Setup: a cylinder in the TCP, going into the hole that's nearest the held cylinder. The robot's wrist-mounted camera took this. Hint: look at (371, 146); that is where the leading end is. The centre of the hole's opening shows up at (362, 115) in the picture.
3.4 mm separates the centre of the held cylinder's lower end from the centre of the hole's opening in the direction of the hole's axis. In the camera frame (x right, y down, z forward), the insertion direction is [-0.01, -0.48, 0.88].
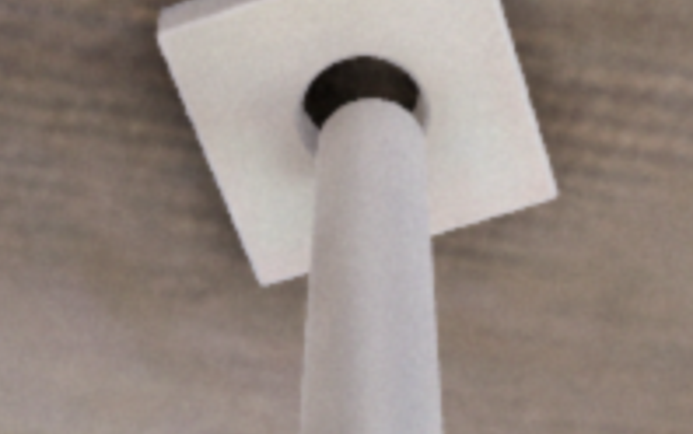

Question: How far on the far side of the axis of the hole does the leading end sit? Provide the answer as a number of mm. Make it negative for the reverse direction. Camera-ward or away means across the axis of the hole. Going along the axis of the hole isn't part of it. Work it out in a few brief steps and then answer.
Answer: Leading end at (371, 146), hole at (362, 115)
Gap along the axis ≈ 3.4 mm
Pushed straight in, it lands at (369, 135)
Its miss has a component of 21.5 px further from the camera
Scale that way ≈ 6.47 px/mm
Offset = 21.5 / 6.47 = 3.3 mm
Final answer: 3.3

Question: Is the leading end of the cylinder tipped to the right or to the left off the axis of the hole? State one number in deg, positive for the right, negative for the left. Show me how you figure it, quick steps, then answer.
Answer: Leading end at (371, 146)
50 mm back along its center line: (376, 351)
If it were straight, that would be at (395, 347)
The difference has a component of 19.0 px to the left
At about 9.01 px/mm, that's 19.0 / 9.01 = 2.1 mm
Its rear end leans asin(2.1 / 50) = 2° that way, so its leading end points to the right
Final answer: 2

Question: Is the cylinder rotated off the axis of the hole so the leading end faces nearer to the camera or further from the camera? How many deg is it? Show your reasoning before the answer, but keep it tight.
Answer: If it were straight, the cylinder would be seen about 27° from end-on
It's seen about 27° from end-on
Its rear end leans 27 - 27 = 0°
Final answer: 0 degrees

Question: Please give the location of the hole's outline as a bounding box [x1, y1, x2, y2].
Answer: [301, 58, 424, 170]

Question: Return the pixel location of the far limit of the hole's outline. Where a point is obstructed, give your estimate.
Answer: (369, 170)

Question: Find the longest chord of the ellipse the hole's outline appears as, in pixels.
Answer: 124 px

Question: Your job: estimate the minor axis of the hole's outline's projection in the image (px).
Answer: 112 px

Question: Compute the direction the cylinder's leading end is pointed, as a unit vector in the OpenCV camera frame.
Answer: [0.03, -0.49, 0.87]

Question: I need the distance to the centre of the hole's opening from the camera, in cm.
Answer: 22.9 cm
